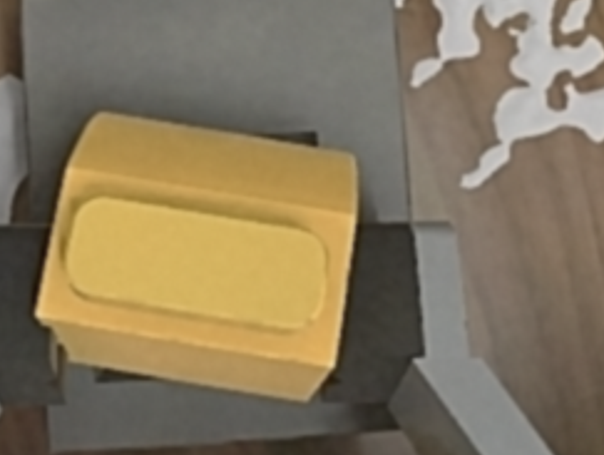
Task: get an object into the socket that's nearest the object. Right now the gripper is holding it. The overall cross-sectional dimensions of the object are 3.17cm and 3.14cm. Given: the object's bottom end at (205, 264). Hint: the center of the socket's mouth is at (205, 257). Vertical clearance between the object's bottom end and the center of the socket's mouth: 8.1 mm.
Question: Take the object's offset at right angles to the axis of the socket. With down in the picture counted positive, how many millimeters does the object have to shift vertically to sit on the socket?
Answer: -1 mm
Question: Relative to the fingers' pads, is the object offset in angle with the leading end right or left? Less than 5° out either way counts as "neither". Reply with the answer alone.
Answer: neither
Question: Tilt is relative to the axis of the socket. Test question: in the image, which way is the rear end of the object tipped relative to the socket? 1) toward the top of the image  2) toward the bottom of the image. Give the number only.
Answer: 1
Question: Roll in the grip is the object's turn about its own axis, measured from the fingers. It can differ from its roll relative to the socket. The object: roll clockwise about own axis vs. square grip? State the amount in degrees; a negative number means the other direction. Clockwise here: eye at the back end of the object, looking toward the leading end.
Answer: 10
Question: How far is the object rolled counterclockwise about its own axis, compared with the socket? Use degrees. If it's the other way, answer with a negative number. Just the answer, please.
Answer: -14
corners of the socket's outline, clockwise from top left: (78, 146), (316, 131), (332, 367), (94, 383)
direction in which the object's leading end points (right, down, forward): [-0.03, 0.28, 0.96]
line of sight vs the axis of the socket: 1°
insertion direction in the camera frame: [-0.02, 0.02, 1.00]
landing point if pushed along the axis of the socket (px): (205, 263)
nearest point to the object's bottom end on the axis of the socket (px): (205, 258)
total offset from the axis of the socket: 1 mm
